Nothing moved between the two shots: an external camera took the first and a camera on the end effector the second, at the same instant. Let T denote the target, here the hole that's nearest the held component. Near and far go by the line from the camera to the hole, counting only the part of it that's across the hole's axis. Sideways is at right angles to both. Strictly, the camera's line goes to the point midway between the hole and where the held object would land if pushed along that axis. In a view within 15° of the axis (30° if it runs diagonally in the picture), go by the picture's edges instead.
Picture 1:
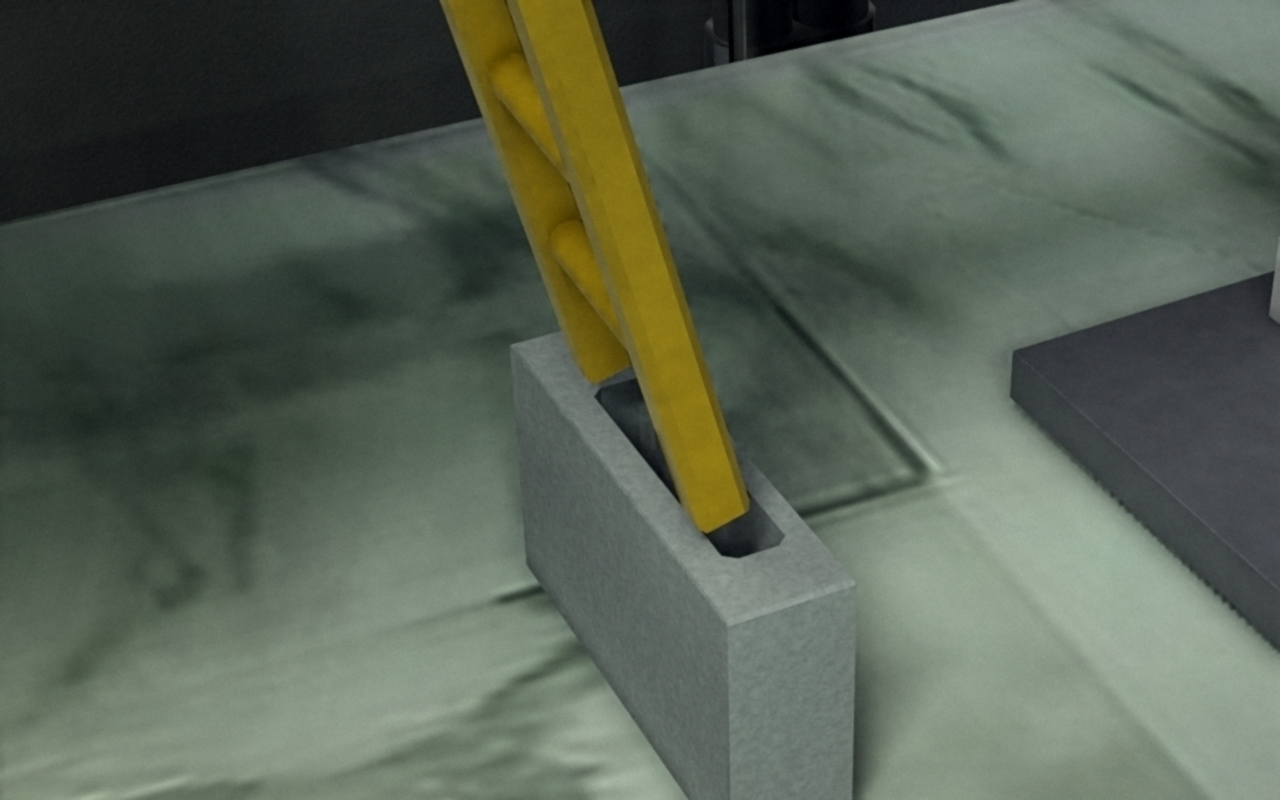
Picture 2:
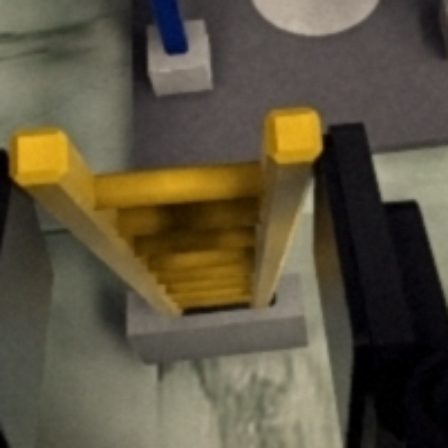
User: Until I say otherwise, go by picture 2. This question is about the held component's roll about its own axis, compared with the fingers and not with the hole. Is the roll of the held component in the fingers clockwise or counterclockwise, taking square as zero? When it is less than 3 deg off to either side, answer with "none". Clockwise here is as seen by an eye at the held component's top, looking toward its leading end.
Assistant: none
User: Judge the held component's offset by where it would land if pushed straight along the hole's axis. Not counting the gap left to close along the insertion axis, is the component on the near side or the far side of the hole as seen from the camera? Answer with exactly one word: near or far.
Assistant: near
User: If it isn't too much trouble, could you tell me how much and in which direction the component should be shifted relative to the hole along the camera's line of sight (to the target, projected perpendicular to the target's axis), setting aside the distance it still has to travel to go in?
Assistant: 2.3 mm away from the camera
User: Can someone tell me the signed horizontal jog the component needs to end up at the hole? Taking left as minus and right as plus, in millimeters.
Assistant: +2.7 mm
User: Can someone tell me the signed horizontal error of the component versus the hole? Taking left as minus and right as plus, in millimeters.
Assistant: -2.7 mm
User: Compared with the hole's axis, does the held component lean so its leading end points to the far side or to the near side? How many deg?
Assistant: Far side, 16 deg
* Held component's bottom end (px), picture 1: [660, 435]
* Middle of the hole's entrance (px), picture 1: [685, 463]
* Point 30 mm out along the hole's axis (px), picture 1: [680, 283]
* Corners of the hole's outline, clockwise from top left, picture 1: [589, 391], [649, 374], [790, 541], [726, 562]
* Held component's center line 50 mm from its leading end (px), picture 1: [569, 169]
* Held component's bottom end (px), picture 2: [216, 304]
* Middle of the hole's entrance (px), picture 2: [221, 300]
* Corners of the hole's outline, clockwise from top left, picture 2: [167, 295], [274, 283], [276, 305], [168, 317]
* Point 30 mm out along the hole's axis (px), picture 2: [213, 274]
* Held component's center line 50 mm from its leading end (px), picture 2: [212, 291]
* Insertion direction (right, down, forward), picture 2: [0.04, 0.53, 0.85]
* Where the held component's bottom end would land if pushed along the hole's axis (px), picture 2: [217, 307]
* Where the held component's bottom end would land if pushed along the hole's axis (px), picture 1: [661, 461]
